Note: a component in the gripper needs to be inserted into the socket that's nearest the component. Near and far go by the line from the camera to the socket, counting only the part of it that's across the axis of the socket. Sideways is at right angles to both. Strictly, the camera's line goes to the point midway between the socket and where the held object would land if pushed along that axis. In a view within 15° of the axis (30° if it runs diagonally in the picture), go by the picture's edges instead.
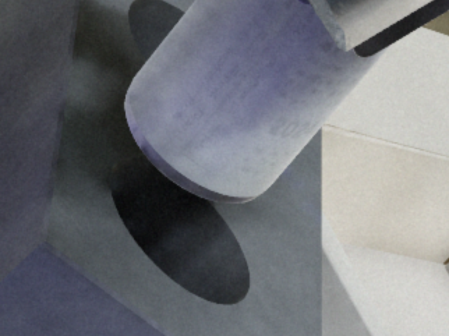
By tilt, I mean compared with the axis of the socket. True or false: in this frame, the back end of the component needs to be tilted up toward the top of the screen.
False
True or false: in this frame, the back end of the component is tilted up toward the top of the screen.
True
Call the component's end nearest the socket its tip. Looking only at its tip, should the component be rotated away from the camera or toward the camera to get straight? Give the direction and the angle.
Toward the camera, 9°
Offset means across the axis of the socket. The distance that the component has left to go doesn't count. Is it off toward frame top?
Yes
